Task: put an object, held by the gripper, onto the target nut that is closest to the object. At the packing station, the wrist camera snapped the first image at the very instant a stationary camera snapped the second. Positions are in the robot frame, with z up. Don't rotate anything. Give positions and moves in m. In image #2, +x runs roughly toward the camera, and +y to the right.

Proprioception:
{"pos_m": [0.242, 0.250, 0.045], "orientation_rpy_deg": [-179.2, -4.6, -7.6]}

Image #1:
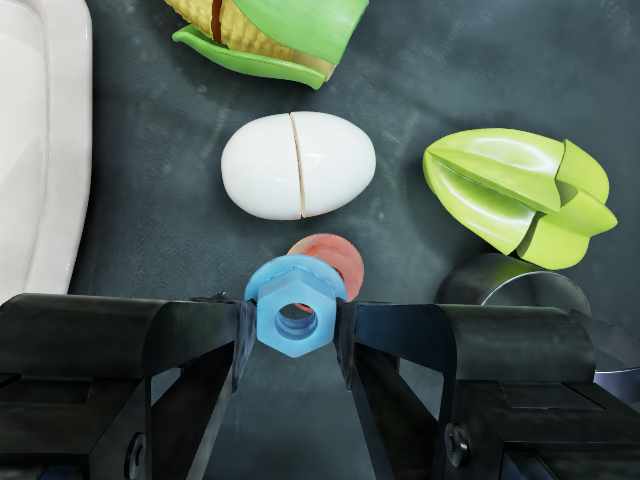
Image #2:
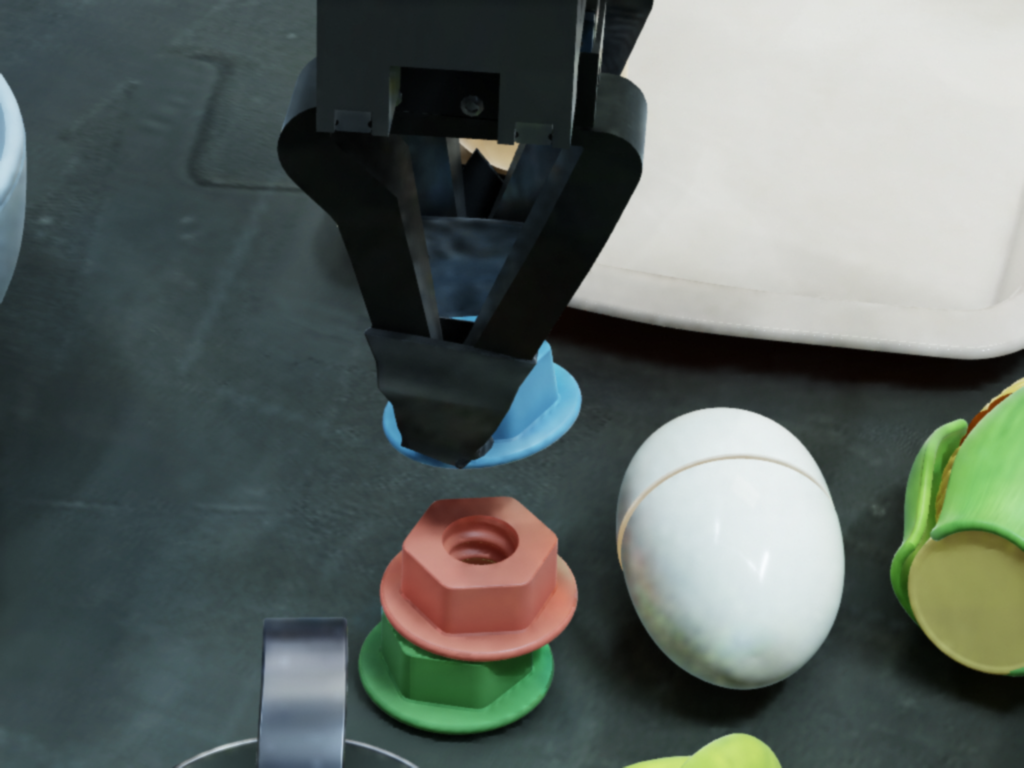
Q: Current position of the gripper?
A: [0.242, 0.250, 0.045]
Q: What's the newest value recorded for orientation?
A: [-179.2, -4.6, -7.6]
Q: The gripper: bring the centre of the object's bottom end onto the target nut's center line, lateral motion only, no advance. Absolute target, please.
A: [0.255, 0.249, 0.045]
